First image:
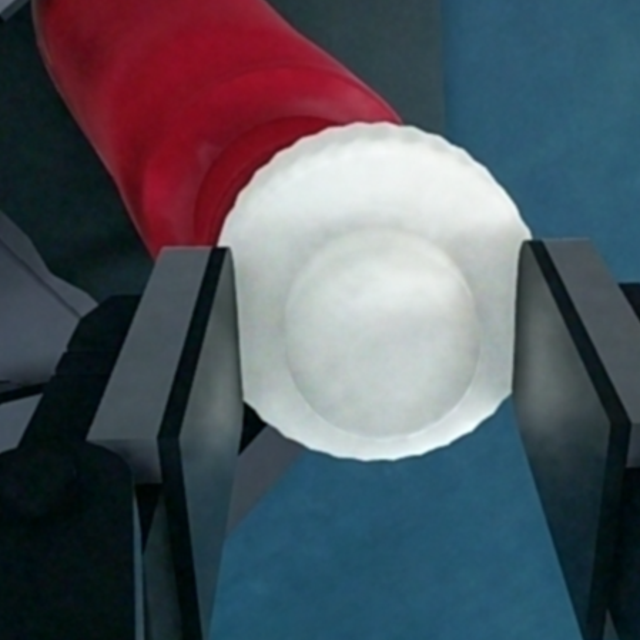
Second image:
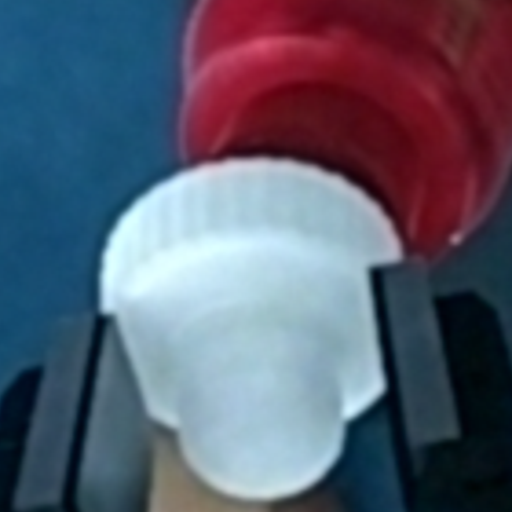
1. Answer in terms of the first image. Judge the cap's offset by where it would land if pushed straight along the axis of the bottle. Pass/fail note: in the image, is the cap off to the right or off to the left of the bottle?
Off to the right
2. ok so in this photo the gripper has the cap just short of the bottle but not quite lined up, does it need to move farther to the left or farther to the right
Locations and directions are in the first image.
farther to the left
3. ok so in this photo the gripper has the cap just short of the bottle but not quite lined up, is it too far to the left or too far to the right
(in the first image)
too far to the right
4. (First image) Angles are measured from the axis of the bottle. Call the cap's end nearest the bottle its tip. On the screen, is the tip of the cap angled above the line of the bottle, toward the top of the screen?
No
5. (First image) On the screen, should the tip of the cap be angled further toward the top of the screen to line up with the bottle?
Yes
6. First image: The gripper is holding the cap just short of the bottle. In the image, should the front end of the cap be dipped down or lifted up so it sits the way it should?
up
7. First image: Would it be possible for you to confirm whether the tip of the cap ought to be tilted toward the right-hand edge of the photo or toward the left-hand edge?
It ought to be tilted toward the left-hand edge.
